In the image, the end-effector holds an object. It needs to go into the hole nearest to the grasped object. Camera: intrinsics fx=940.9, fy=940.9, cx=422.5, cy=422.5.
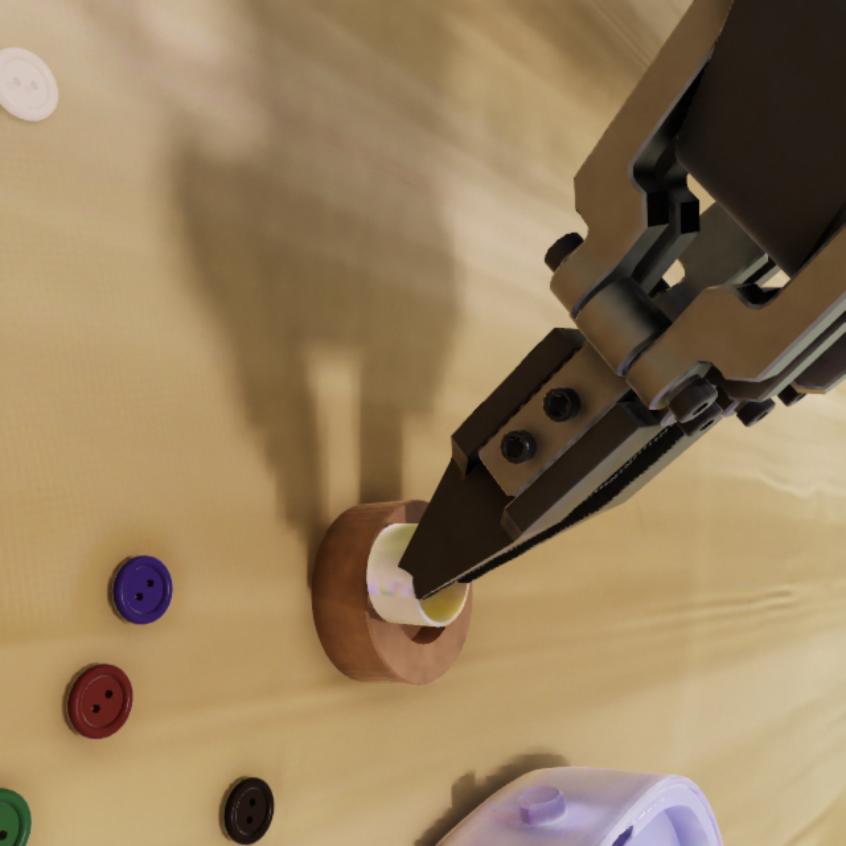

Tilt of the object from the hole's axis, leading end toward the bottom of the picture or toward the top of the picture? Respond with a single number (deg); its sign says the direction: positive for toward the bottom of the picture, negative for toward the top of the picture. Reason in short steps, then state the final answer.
Leading end at (397, 572)
10 mm back along its center line: (438, 574)
If it were straight, that would be at (438, 571)
The difference has a component of 3.5 px toward the bottom of the picture
At about 5.24 px/mm, that's 3.5 / 5.24 = 0.7 mm
Its tail end leans asin(0.7 / 10) = 4° that way, so its leading end points toward the top of the picture
Final answer: -4

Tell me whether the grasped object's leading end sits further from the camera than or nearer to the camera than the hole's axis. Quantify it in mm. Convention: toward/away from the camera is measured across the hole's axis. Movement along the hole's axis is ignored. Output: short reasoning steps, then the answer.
Leading end at (397, 572), hole at (423, 590)
Gap along the axis ≈ 3.4 mm
Pushed straight in, it lands at (384, 573)
Its miss has a component of 39.3 px nearer to the camera
Scale that way ≈ 2.9 px/mm
Offset = 39.3 / 2.9 = 13.6 mm
Final answer: Nearer, 13.6 mm

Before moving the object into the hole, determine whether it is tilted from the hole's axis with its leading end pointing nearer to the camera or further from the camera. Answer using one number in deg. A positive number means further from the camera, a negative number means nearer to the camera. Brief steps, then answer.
If it were straight, the object would be seen about 53° from end-on
It's seen about 53° from end-on
Its tail end leans 53 - 53 = 0°
Final answer: 0

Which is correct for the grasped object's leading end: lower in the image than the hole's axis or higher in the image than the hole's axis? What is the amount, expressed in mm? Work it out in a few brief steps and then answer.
Leading end at (397, 572), hole at (423, 590)
Gap along the axis ≈ 3.4 mm
Pushed straight in, it lands at (384, 573)
Its miss has a component of 18.5 px toward the top of the picture
Scale that way ≈ 4.9 px/mm
Offset = 18.5 / 4.9 = 3.8 mm
Final answer: Higher, 3.8 mm
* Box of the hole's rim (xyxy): [391, 538, 453, 644]
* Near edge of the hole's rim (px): (391, 591)
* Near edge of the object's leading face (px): (366, 573)
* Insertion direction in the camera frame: [-0.81, 0.12, 0.57]
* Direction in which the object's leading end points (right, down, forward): [-0.81, 0.05, 0.58]
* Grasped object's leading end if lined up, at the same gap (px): (437, 590)
